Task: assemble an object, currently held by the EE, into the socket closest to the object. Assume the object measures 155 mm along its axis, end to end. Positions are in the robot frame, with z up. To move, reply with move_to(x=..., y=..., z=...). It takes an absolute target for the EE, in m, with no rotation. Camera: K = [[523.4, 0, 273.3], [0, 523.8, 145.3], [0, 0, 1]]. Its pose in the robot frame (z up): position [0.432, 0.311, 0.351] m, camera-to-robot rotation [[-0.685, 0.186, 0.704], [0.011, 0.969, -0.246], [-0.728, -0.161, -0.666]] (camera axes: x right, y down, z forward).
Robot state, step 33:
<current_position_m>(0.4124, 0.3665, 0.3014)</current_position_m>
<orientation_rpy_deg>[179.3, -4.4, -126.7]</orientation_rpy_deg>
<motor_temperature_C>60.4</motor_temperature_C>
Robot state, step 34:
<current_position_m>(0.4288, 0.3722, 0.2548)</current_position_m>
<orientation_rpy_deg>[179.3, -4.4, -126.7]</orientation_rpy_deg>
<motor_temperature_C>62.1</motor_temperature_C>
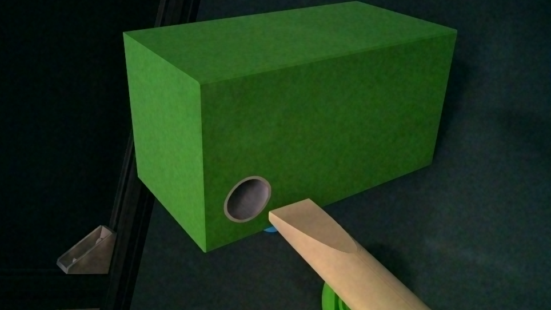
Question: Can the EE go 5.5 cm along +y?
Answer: move_to(x=0.4288, y=0.4272, z=0.2548)

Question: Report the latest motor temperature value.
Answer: 62.1 C
